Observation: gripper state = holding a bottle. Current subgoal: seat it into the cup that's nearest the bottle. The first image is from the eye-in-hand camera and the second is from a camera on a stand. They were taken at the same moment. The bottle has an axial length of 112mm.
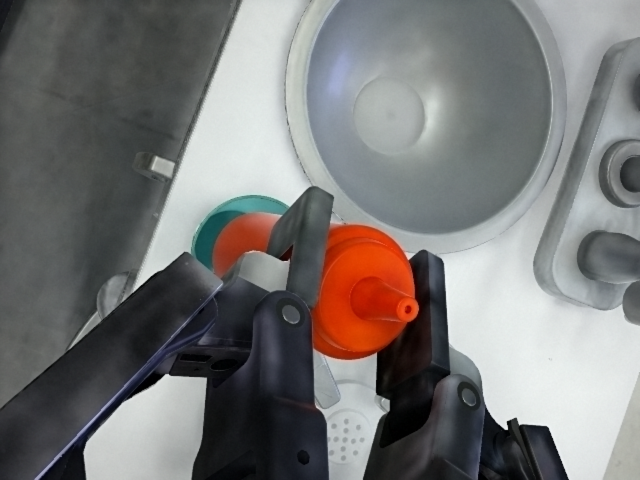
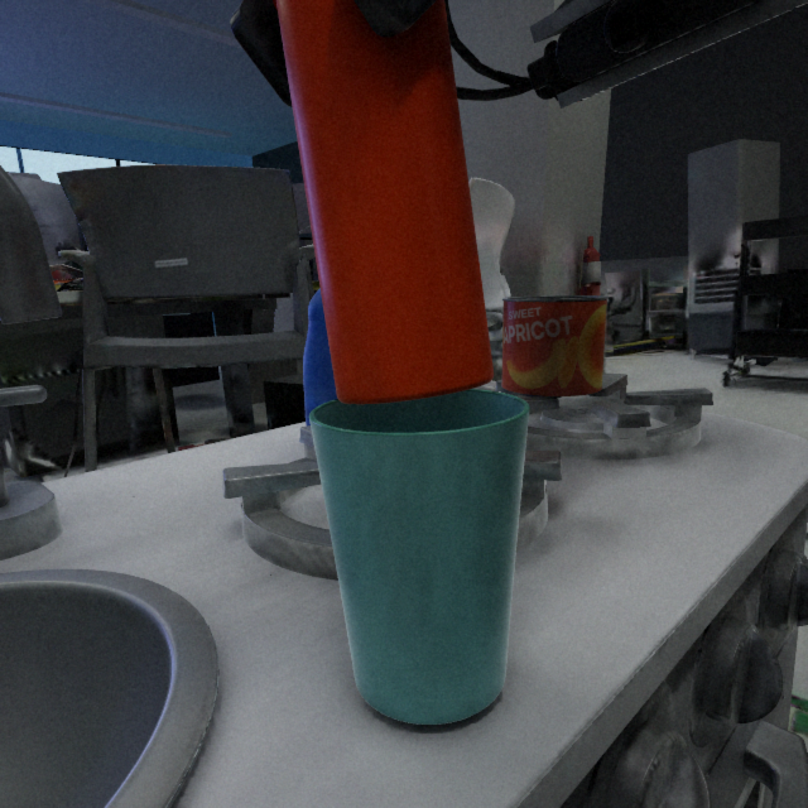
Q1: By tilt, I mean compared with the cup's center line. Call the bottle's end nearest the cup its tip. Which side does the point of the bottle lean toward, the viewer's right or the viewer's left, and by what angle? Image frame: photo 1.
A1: The viewer's left, 7°
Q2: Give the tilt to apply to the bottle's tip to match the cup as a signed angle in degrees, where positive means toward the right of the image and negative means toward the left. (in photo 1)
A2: +7°
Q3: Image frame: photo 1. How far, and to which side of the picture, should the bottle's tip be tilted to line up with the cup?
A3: 7° to the right
